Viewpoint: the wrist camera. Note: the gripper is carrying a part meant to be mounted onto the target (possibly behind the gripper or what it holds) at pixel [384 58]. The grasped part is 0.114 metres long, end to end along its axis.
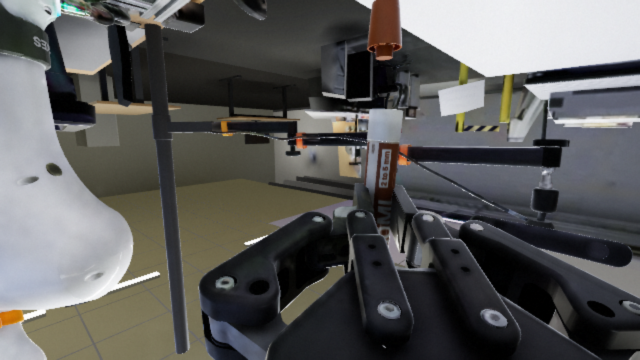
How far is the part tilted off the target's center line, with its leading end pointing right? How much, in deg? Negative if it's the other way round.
3.7
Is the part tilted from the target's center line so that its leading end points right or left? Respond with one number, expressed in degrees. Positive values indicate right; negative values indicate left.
3.7
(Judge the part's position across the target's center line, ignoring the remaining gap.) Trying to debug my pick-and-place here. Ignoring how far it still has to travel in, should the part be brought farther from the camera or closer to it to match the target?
Farther
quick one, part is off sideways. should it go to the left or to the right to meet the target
to the left
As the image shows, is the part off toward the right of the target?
Yes
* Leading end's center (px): (386, 109)
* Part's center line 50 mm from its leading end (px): (377, 199)
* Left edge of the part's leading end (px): (369, 109)
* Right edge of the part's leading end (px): (403, 110)
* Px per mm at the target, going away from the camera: 0.5
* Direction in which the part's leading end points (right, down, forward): [0.05, -0.98, -0.19]
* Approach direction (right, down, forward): [-0.01, -0.99, -0.16]
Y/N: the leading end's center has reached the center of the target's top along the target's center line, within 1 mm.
No
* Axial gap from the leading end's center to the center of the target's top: 28.5 mm
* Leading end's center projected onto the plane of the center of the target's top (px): (387, 54)
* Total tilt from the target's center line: 3.8 degrees
